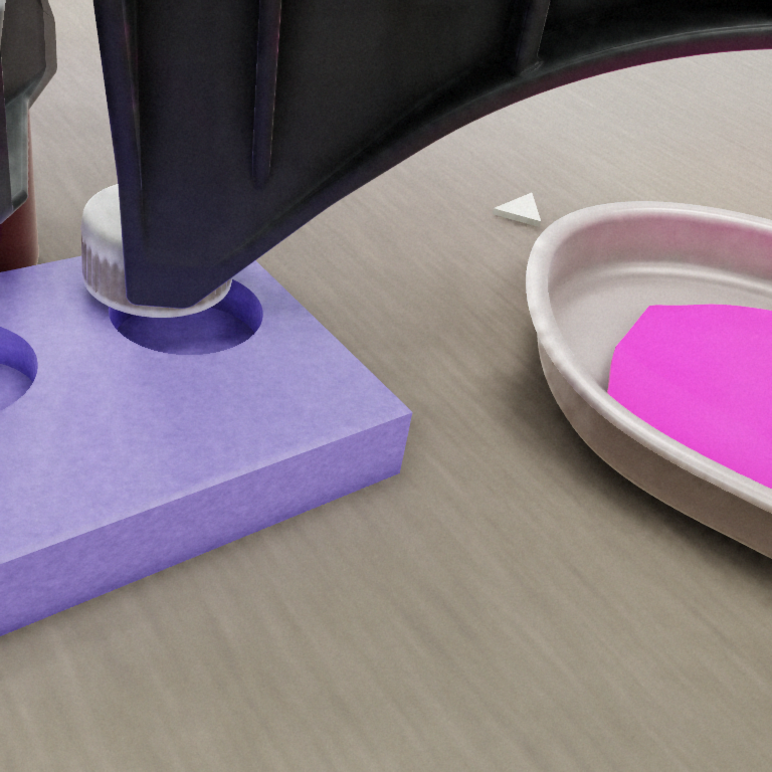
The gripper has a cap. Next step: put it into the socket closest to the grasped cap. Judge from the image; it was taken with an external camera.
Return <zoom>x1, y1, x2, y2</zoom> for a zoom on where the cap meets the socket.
<zoom>0, 130, 370, 500</zoom>
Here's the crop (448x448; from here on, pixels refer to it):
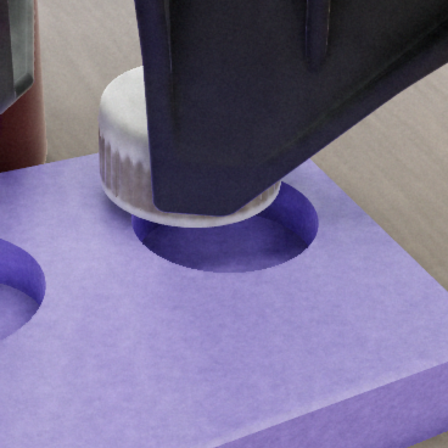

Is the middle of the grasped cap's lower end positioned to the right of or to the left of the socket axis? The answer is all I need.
Left

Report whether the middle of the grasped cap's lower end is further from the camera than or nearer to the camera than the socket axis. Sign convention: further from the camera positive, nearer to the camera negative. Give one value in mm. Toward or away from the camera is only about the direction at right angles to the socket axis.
8.6

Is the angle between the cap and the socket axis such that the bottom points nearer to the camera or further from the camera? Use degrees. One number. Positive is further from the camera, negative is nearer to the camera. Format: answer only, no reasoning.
1
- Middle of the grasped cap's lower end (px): (191, 177)
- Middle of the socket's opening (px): (226, 217)
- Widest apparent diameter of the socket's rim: 187 px
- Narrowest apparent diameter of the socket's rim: 103 px
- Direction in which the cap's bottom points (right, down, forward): [-0.16, 0.77, 0.61]
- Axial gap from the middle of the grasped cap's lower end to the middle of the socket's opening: 2.3 mm
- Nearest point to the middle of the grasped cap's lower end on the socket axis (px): (226, 206)
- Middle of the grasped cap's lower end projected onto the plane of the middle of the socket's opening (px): (191, 188)
